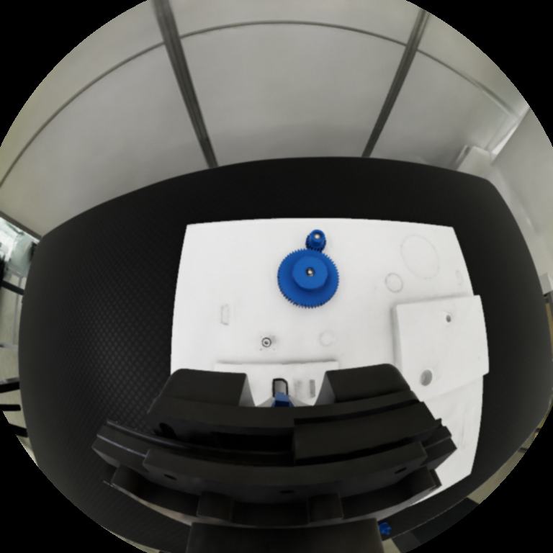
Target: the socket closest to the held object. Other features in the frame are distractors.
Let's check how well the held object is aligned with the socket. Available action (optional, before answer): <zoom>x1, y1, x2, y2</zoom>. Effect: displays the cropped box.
<zoom>250, 350, 350, 450</zoom>
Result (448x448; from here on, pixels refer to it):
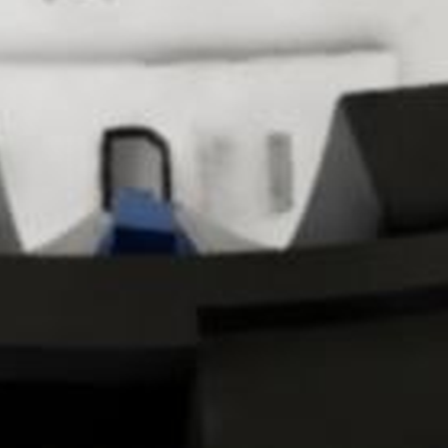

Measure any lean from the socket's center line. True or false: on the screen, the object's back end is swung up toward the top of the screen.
False

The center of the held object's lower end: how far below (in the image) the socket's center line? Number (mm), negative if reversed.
+7

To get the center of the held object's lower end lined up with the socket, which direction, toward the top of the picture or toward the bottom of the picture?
Up

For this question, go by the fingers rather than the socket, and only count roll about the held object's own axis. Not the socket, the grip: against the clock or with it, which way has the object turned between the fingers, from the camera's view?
with

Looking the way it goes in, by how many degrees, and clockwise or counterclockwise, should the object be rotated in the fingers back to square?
It should be rotated 8° counterclockwise back to square.

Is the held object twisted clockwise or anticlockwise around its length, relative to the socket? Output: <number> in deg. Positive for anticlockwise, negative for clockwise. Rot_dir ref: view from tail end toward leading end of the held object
-9

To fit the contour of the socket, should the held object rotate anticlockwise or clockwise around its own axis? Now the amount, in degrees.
Anticlockwise, 9°

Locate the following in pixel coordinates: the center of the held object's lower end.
(139, 232)

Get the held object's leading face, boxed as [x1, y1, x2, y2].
[110, 187, 168, 273]

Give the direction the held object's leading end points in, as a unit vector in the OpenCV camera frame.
[0.01, 0.22, 0.98]

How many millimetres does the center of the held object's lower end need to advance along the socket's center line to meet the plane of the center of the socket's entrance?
Can't tell exactly when looking along the axis: probably 6 to 27 mm. A look from the side would settle it.

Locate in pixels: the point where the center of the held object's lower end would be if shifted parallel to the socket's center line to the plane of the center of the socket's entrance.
(139, 213)

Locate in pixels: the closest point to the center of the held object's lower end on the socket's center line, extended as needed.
(137, 197)
